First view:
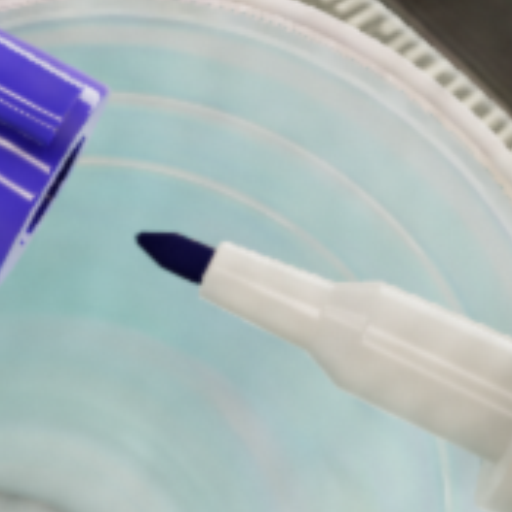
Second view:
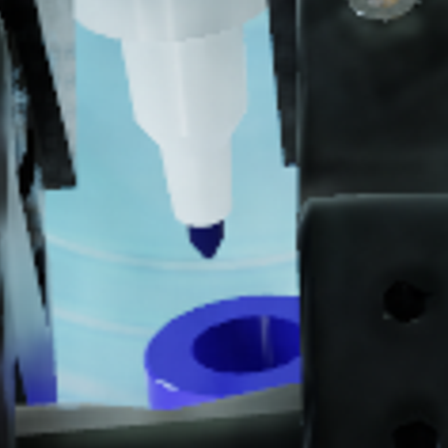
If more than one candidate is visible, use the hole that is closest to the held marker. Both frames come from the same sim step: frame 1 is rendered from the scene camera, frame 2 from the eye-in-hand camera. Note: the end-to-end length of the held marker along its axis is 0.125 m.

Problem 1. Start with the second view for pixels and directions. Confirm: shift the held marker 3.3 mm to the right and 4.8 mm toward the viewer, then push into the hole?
No. Tilt the held marker's back end 10° away from the viewer, pivoting on its leading end. Then make that move, and slide it straight in.
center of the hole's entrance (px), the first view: [52, 187]
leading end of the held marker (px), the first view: [134, 235]
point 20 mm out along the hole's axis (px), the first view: [250, 300]
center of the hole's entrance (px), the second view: [249, 345]
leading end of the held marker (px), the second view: [209, 258]
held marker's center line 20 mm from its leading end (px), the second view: [192, 125]
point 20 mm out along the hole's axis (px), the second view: [235, 194]
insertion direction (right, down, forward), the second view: [0.09, 0.85, 0.52]
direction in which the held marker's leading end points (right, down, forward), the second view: [0.10, 0.74, 0.66]
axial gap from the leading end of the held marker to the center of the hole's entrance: 8.3 mm
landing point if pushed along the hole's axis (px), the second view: [215, 319]
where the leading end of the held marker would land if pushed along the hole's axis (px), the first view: [55, 191]
